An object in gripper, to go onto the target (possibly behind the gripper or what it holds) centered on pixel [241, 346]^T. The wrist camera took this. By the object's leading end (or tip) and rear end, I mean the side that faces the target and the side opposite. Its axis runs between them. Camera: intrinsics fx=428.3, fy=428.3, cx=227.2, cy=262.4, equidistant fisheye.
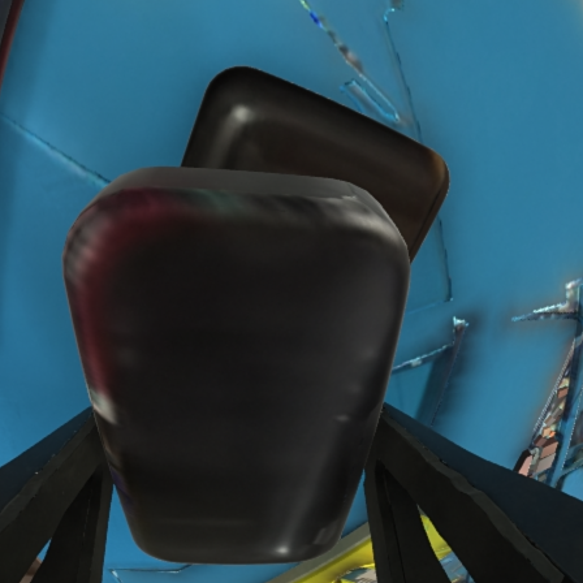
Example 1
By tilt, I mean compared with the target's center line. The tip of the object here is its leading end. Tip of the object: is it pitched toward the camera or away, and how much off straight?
Toward, 7.9°
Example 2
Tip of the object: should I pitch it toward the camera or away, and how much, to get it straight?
Away, 7.9°
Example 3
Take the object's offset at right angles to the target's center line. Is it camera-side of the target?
No.
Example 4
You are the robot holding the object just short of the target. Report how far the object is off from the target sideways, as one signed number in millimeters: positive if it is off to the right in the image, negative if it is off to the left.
+1.2 mm
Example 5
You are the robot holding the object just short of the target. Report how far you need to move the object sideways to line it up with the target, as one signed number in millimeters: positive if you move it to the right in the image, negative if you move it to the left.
-1.2 mm
